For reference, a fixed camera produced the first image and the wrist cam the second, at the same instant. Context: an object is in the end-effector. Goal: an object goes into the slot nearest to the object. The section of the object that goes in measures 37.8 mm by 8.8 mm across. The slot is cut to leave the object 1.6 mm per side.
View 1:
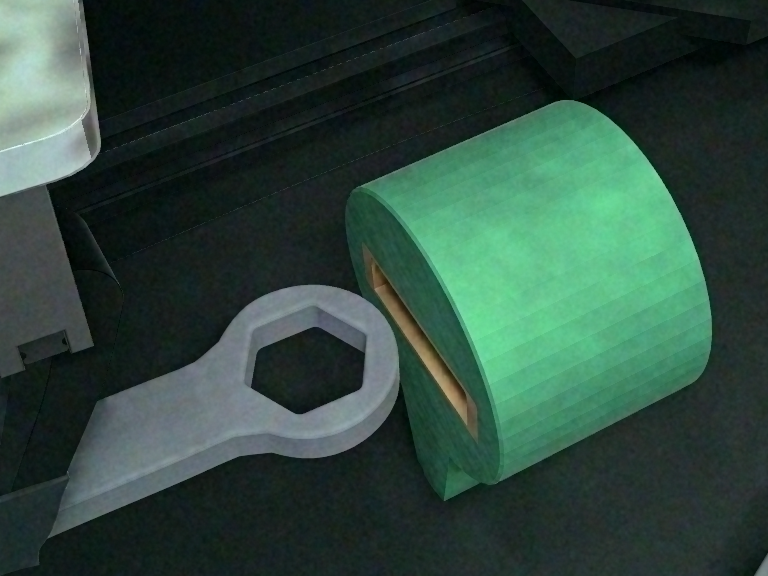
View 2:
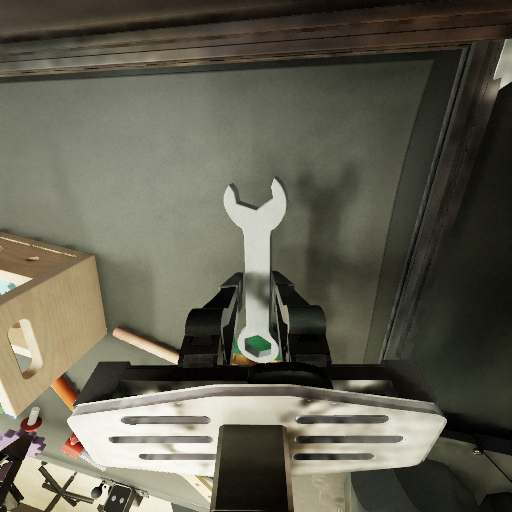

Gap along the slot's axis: 4.3 mm
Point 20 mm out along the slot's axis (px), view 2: (253, 345)
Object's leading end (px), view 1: (388, 332)

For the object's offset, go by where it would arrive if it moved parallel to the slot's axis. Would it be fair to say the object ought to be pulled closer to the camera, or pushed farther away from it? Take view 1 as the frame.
pulled

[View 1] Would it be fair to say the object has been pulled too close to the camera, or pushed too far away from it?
pushed

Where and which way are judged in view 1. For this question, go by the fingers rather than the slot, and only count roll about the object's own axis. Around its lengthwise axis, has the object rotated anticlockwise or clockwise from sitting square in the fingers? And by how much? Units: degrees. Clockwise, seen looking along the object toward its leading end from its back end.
Clockwise, 14°

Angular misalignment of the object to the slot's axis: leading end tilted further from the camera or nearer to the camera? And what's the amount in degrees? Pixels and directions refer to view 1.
0°

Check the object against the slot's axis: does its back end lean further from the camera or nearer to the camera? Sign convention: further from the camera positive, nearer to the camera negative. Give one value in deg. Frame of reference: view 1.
0
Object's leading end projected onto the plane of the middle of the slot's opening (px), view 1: (406, 323)
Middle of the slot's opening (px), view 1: (417, 338)
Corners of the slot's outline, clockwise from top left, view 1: (370, 255), (466, 394), (467, 426), (374, 289)
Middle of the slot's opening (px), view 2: (254, 362)
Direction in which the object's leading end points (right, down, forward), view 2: [0.01, 0.90, 0.44]

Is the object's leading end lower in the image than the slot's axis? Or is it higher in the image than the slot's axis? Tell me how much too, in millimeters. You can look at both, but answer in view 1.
Higher, 3.7 mm

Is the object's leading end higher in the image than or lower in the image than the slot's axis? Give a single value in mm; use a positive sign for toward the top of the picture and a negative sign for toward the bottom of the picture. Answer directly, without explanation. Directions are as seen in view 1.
3.7
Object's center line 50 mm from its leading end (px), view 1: (165, 428)
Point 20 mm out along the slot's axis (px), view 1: (331, 378)
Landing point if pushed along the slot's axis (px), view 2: (259, 362)
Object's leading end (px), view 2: (259, 359)
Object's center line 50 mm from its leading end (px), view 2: (258, 315)
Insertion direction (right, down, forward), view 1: [0.88, -0.40, 0.24]

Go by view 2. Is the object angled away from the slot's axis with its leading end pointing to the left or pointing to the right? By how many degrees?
Left, 1°
